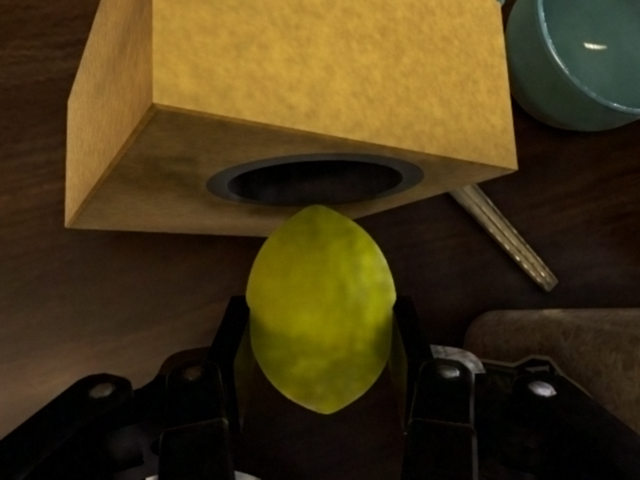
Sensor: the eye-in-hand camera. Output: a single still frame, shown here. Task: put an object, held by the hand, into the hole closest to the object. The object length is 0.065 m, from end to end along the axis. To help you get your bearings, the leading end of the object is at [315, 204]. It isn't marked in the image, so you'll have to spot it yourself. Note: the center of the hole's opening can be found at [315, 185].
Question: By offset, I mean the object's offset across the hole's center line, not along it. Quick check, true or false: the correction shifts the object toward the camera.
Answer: True
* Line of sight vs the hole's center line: 75.7°
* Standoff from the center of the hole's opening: 2 mm

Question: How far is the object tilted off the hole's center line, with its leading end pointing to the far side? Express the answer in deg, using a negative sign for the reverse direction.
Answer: -8.0

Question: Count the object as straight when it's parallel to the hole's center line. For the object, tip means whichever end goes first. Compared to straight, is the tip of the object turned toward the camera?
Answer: Yes
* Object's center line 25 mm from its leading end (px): [319, 285]
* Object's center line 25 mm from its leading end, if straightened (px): [319, 285]
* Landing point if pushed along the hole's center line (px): [315, 197]
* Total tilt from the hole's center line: 8.0°
